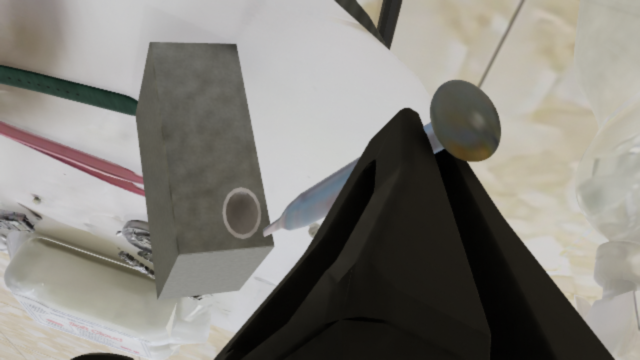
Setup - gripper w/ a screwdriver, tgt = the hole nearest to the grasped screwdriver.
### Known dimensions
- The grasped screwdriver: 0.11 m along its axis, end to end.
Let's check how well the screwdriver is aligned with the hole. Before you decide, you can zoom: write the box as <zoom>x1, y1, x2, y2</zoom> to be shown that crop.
<zoom>190, 160, 340, 310</zoom>
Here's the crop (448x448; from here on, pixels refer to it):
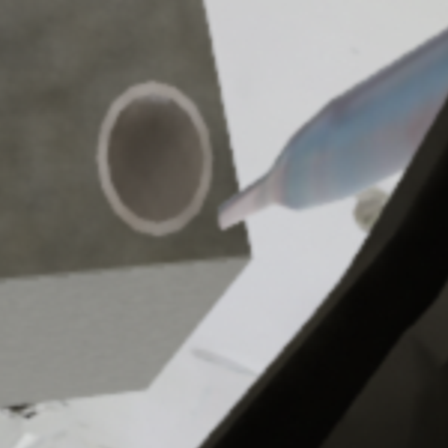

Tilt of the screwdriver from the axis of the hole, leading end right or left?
left

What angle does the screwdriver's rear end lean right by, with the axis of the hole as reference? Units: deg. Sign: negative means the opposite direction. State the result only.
7

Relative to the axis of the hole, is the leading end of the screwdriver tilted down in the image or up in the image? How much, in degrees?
8 degrees up

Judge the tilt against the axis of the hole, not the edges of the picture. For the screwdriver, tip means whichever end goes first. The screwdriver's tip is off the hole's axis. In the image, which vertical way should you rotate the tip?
Down

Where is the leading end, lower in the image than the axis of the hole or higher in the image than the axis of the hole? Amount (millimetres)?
7.1 mm lower

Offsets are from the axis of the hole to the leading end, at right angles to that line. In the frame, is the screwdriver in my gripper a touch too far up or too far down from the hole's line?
down

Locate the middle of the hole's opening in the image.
(155, 157)

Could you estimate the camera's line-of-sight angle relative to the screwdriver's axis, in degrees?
24

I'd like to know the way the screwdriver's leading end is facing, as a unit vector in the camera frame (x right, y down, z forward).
[-0.43, 0.26, 0.86]

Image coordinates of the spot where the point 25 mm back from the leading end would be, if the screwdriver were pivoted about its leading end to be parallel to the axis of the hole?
(286, 129)

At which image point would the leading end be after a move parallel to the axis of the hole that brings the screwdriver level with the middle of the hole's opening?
(216, 224)
